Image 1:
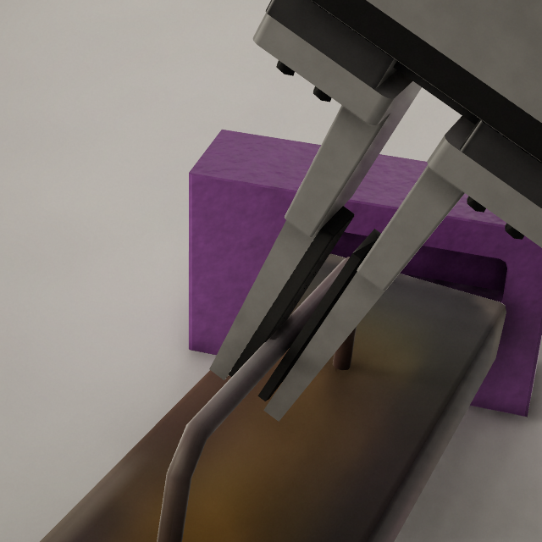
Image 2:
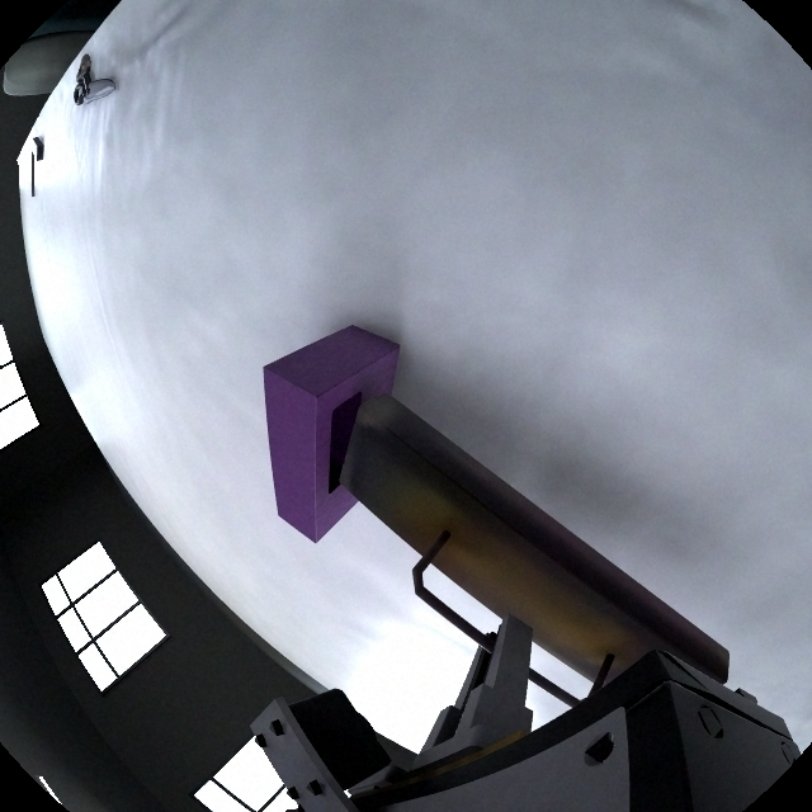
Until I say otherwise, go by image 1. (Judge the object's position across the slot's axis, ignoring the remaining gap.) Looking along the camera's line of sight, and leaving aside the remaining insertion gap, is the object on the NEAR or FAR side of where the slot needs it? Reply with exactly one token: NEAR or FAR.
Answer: FAR

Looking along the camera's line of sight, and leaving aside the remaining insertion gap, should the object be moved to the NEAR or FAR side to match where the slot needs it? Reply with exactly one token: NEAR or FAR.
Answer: NEAR

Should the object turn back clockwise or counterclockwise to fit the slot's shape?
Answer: counterclockwise

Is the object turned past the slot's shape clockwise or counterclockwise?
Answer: clockwise

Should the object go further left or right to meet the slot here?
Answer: left

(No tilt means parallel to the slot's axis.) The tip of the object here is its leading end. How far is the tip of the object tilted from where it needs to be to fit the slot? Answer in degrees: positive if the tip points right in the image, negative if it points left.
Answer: +8°

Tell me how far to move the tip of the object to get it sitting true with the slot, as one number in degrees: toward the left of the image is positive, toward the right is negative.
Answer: 8°

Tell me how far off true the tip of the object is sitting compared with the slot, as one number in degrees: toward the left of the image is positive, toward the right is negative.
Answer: -8°

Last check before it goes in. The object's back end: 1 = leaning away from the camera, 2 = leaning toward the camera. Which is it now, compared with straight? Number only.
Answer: 2

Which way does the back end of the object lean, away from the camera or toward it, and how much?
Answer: Toward the camera, 6 degrees.

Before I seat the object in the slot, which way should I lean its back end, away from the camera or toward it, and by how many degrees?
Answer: Away from the camera, by 6 degrees.
